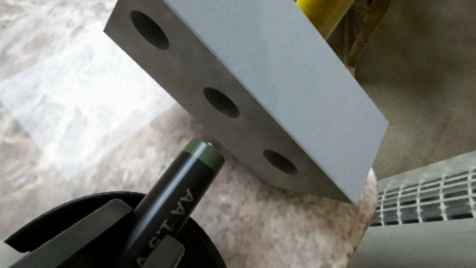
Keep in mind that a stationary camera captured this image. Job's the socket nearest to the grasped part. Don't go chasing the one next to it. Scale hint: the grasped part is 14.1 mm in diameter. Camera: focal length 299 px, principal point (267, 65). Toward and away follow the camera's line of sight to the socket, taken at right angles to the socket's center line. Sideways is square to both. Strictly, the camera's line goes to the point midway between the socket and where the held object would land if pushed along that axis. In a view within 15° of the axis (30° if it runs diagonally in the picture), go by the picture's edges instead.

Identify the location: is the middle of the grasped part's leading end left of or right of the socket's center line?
right
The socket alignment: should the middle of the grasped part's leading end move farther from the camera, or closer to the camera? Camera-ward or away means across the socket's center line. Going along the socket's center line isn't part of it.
closer
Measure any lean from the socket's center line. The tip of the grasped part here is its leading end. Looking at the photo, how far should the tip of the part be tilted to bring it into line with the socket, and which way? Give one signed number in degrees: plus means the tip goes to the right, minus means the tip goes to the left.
2°
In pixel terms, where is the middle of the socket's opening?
(221, 102)
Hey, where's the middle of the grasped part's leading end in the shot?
(211, 146)
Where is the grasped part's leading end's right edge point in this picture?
(227, 158)
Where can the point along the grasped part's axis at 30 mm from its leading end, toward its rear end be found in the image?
(147, 234)
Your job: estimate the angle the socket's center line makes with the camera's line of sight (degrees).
69°
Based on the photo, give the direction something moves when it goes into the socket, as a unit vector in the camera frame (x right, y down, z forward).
[0.52, -0.67, 0.53]
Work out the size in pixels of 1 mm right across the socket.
2.9
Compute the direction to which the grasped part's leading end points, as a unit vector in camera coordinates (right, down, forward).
[0.51, -0.70, 0.51]
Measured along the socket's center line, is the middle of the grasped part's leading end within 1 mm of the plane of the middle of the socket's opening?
no
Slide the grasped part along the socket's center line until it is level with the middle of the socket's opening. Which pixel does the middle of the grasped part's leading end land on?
(232, 118)
